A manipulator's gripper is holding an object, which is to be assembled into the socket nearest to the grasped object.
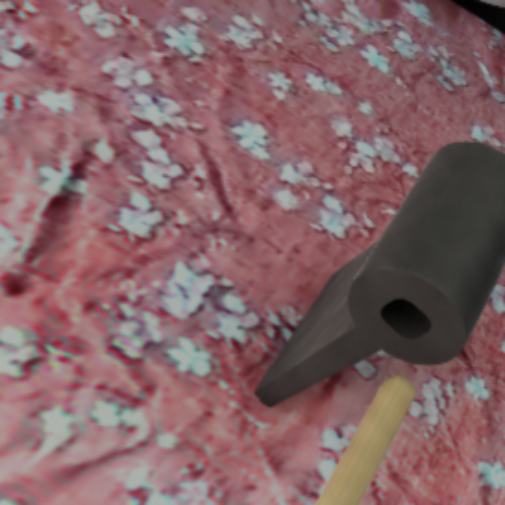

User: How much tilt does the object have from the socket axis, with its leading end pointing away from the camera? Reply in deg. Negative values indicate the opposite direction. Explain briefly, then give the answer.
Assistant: Leading end at [402, 382]
30 mm back along its center line: [344, 490]
If it were straight, that would be at [343, 490]
The difference has a component of 0.6 px nearer to the camera
At about 2.56 px/mm, that's 0.6 / 2.56 = 0.2 mm
Its rear end leans asin(0.2 / 30) = 0° that way
=> 0

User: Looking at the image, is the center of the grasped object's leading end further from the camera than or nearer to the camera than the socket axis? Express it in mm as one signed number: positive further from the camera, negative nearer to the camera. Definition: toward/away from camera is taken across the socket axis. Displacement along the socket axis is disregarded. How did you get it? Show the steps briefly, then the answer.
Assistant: Leading end at [402, 382], socket at [405, 319]
Gap along the axis ≈ 8.5 mm
Pushed straight in, it lands at [417, 354]
Its miss has a component of 25.4 px further from the camera
Scale that way ≈ 2.99 px/mm
Offset = 25.4 / 2.99 = 8.5 mm
=> +8.5

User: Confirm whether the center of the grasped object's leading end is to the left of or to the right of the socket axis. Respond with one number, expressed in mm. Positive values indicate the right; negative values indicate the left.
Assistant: +5.8
